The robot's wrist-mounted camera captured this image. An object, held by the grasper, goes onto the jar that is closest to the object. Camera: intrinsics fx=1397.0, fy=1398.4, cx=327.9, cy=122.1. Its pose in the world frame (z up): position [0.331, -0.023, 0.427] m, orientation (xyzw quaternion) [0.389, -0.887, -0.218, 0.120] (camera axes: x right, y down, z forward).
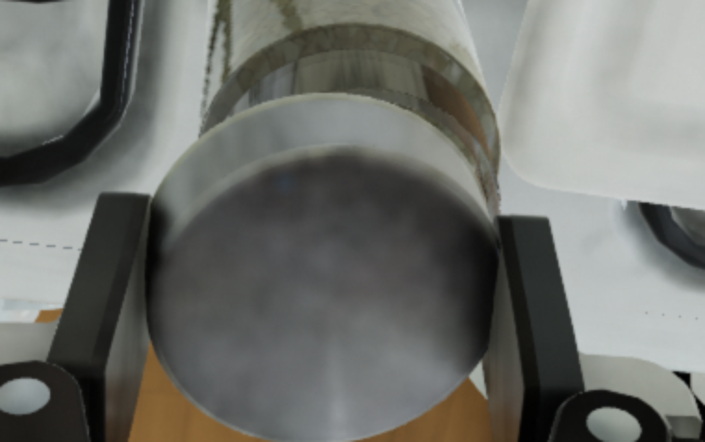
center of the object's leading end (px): [316, 246]
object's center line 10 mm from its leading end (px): [325, 289]
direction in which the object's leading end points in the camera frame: [-0.12, -0.47, 0.88]
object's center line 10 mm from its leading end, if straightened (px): [319, 290]
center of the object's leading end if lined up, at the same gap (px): [357, 230]
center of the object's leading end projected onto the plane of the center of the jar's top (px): [315, 233]

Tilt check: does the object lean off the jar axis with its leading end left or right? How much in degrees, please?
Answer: 4° left

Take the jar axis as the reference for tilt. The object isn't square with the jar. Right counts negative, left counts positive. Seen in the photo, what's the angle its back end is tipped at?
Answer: -4°

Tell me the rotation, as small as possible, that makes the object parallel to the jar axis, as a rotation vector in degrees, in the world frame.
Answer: [-4, 2, 0]

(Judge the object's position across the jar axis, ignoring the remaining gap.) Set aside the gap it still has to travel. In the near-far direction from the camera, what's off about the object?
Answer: It's too far from the camera.

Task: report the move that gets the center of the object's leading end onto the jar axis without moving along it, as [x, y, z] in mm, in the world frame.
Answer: [-1.9, -5.5, 0.0]

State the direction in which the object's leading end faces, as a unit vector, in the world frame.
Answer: [0.04, 0.07, -1.00]
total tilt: 4°
